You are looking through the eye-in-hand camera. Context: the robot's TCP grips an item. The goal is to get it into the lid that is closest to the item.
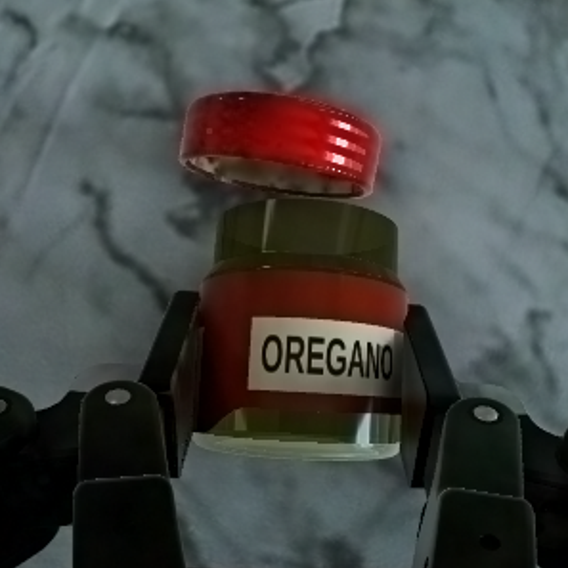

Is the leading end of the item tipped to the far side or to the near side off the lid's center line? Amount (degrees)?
far side, 13 deg
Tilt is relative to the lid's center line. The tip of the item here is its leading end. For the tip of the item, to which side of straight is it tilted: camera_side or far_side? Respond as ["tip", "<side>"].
["tip", "far_side"]
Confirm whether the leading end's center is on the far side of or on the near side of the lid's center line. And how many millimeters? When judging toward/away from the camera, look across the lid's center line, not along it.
Hard to tell from this view: probably between 7 mm to the near side and 4 mm to the far side. A closer look or another angle would help.
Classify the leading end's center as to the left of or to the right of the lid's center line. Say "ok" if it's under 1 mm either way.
right
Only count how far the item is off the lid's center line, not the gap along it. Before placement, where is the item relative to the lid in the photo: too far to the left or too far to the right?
It's too far to the right.
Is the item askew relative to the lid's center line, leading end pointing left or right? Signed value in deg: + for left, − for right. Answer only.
5
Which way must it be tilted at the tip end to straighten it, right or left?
right
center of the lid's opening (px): (274, 178)
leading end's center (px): (307, 229)
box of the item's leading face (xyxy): [217, 197, 397, 254]
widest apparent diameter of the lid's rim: 182 px
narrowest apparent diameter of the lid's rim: 30 px
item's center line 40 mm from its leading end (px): (298, 412)
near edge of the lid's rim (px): (274, 160)
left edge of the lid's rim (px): (185, 165)
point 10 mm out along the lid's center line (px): (267, 222)
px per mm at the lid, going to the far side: 0.7
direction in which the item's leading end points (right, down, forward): [0.04, -0.97, 0.23]
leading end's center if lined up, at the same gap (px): (267, 223)
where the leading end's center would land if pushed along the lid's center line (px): (314, 185)
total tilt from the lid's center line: 14 deg
